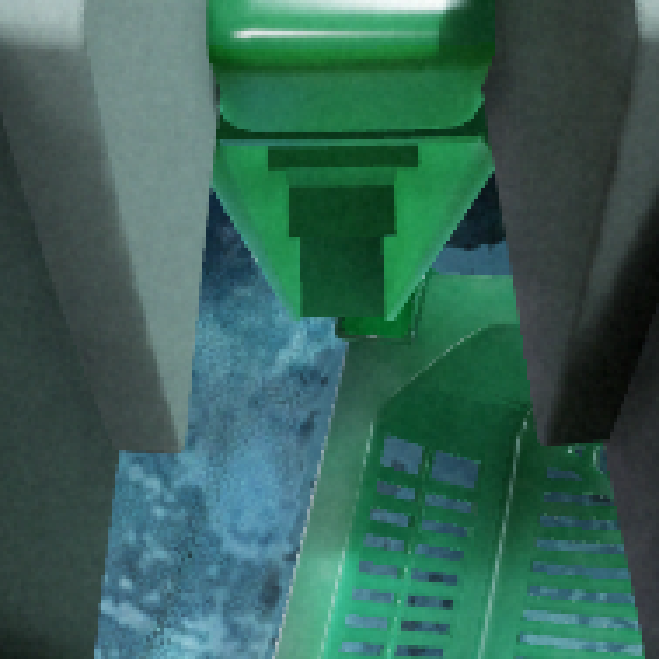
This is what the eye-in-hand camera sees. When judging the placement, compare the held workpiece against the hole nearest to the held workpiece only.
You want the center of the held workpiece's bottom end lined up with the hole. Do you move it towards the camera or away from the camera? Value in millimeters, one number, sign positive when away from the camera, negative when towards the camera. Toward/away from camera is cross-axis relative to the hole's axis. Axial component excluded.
1
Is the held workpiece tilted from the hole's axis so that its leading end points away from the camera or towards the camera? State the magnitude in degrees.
Away, 30 degrees
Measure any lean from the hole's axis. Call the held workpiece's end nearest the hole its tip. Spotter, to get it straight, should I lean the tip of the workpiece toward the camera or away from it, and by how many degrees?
Toward the camera, 30°
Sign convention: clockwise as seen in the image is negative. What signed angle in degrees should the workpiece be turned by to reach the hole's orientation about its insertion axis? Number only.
-11
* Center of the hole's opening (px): (379, 299)
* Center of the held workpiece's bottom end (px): (341, 282)
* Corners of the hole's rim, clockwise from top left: (353, 263), (420, 266), (406, 337), (338, 331)
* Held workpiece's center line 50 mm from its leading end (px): (342, 254)
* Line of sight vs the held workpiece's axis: 6 degrees
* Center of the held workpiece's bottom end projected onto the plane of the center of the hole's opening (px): (377, 305)
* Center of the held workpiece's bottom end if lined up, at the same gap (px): (343, 275)
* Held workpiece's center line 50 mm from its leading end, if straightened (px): (222, 199)
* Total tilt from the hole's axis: 31 degrees
